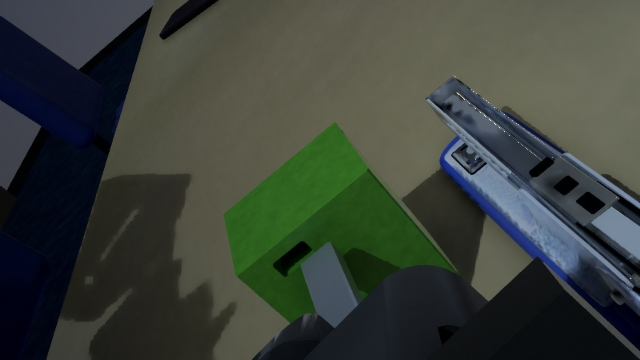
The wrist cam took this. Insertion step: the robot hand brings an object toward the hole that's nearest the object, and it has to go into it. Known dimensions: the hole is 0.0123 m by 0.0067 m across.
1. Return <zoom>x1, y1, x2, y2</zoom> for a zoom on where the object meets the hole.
<zoom>210, 190, 380, 360</zoom>
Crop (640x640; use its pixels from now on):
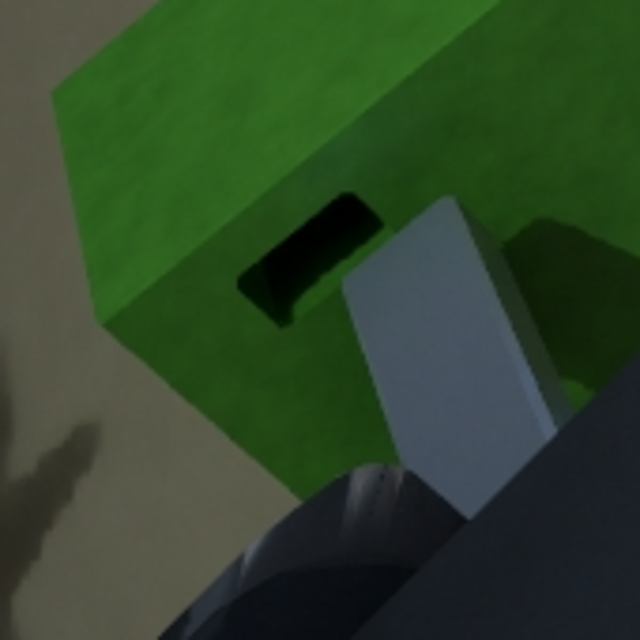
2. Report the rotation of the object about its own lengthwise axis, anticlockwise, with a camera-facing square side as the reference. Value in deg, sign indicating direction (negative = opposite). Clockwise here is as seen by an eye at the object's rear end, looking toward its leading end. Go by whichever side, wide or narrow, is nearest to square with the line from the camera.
21
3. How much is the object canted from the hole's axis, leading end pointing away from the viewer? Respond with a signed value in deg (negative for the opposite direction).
0
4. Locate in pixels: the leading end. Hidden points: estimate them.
[415, 259]
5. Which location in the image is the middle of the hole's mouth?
[315, 259]
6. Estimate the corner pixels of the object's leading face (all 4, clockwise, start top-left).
[336, 283], [448, 191], [494, 236], [383, 326]
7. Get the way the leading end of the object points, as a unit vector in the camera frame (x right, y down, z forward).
[-0.22, -0.44, 0.87]
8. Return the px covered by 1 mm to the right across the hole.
12.5
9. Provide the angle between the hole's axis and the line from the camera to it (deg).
35°
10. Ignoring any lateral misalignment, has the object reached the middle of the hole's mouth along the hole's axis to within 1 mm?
No
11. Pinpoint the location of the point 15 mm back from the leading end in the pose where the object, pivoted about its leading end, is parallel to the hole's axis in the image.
[462, 369]
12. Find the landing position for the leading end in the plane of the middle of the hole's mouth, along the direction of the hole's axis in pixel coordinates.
[402, 228]
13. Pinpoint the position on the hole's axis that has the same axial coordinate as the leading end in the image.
[327, 292]
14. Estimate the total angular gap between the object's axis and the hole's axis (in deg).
1°
